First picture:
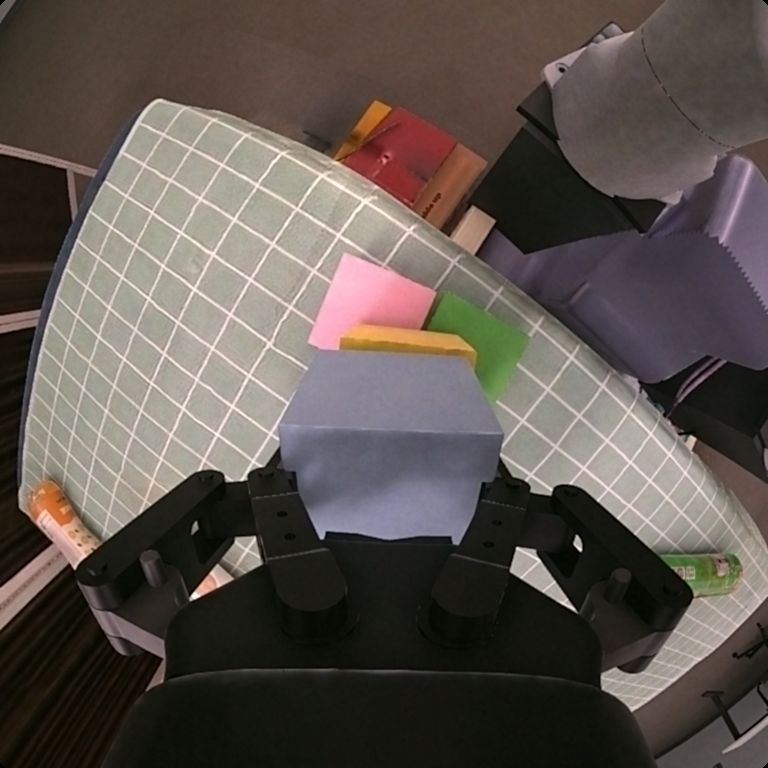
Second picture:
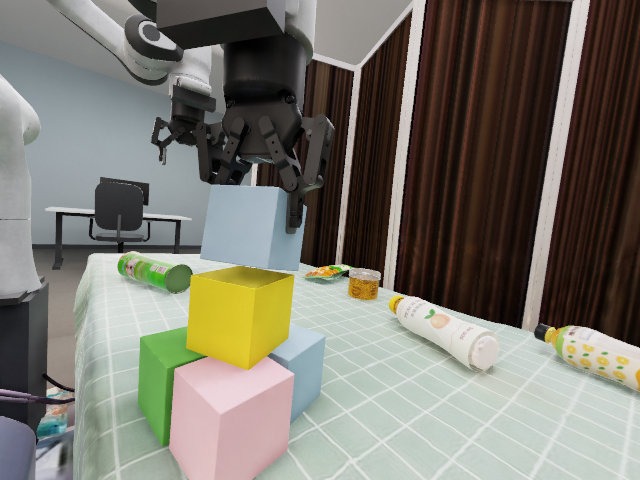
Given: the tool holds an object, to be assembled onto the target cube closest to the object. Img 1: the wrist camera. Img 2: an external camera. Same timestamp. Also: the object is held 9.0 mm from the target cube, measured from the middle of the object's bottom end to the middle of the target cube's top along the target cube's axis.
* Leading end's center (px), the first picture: (390, 417)
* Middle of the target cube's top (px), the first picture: (401, 410)
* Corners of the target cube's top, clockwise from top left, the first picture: (338, 336), (477, 351), (456, 476), (331, 463)
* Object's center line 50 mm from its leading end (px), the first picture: (388, 480)
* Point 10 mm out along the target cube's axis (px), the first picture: (401, 416)
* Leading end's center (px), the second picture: (252, 266)
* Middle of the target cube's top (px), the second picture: (246, 274)
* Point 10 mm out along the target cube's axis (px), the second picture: (247, 264)
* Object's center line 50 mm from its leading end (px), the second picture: (260, 215)
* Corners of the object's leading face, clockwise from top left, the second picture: (198, 260), (242, 263), (299, 271), (267, 269)
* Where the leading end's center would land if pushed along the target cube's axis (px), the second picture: (252, 275)
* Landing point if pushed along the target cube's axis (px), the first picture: (390, 411)
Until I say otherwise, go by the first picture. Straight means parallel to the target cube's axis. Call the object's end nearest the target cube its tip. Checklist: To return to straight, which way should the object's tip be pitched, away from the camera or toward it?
The tip should be pitched 10° away from the camera.
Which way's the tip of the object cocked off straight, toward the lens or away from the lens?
Toward
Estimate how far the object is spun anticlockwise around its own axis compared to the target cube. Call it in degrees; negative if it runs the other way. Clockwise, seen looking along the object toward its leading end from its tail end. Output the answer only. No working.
3
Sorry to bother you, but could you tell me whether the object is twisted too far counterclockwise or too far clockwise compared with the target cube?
Counterclockwise
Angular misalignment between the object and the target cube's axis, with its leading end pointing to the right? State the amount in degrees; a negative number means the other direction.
-2
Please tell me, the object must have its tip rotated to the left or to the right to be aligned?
To the right.
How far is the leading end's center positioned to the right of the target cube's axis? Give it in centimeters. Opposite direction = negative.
-0.54
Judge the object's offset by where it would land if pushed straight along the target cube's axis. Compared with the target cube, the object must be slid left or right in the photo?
Right
